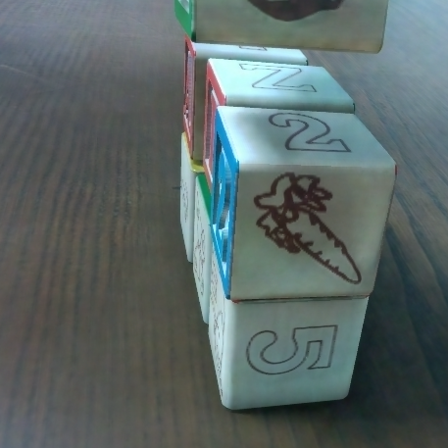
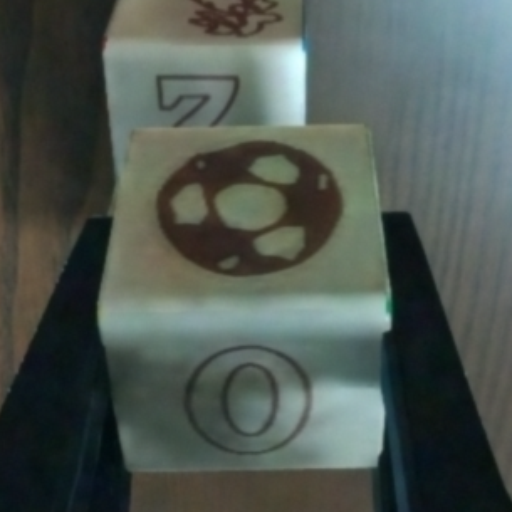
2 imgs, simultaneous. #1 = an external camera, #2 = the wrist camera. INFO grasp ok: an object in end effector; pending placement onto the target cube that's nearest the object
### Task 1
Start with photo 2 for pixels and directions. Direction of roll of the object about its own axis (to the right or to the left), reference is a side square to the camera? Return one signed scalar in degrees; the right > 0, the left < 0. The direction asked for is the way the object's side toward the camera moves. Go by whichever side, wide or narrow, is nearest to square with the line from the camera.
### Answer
-3
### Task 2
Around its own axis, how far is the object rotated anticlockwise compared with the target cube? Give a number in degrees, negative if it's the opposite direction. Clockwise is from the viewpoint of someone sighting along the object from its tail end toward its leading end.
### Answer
1
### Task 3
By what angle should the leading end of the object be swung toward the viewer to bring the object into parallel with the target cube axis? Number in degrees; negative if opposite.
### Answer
-5
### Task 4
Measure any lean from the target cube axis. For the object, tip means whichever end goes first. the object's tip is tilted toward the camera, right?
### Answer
yes
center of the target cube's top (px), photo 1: [302, 131]
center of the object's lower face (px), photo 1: [271, 35]
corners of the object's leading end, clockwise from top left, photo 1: [174, 17], [329, 28], [382, 57], [191, 45]
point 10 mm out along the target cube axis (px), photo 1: [309, 79]
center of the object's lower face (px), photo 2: [253, 202]
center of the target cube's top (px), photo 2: [206, 126]
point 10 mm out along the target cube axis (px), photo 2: [201, 168]
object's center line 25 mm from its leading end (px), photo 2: [250, 362]
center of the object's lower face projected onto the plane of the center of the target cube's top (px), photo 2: [258, 127]
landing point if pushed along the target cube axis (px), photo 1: [262, 129]
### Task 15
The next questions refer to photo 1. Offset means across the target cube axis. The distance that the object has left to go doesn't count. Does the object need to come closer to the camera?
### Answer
No.
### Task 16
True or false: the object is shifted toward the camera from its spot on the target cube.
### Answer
True
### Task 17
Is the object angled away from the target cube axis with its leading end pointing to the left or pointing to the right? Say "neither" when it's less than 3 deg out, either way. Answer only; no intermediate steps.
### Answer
neither
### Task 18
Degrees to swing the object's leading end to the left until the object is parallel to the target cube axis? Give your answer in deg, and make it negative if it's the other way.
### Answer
2
